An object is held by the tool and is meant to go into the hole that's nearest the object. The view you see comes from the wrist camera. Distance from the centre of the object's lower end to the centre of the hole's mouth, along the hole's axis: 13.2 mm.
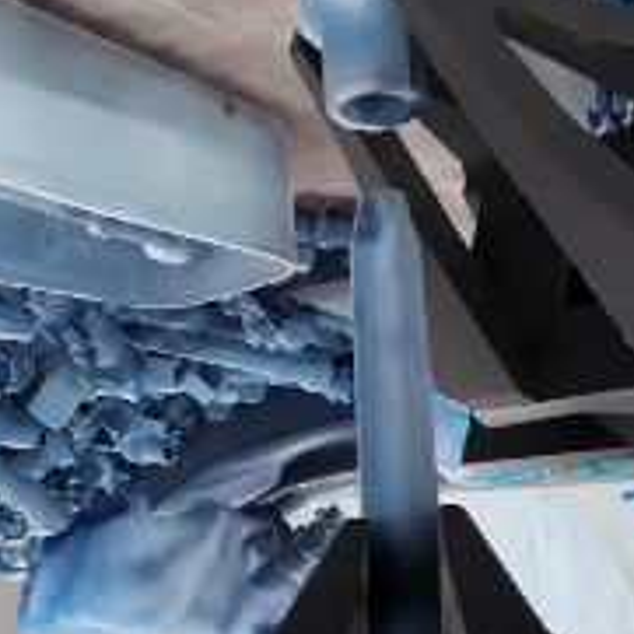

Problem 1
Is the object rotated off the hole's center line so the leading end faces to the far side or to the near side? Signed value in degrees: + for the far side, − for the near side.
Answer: -1
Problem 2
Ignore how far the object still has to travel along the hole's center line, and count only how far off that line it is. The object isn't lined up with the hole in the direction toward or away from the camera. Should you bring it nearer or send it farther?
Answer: Nearer
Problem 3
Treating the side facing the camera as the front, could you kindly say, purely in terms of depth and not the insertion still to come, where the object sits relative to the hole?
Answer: Behind it
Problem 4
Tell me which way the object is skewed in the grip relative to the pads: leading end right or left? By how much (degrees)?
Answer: left, 3°
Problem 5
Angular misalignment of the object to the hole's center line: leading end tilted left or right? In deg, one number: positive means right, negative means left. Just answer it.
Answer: 0
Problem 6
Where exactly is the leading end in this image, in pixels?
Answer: (381, 196)
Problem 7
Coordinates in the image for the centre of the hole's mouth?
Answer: (375, 109)
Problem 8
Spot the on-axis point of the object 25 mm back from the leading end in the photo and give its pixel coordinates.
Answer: (391, 362)
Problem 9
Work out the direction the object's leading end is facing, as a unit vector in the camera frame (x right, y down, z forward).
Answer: [-0.05, -0.96, 0.29]
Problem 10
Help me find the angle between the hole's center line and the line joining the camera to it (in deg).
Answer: 63°
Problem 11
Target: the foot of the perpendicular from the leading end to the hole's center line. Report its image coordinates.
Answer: (380, 190)
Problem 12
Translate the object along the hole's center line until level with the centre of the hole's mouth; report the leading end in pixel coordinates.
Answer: (376, 116)
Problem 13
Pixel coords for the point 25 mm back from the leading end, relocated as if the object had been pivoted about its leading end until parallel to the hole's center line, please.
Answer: (391, 362)
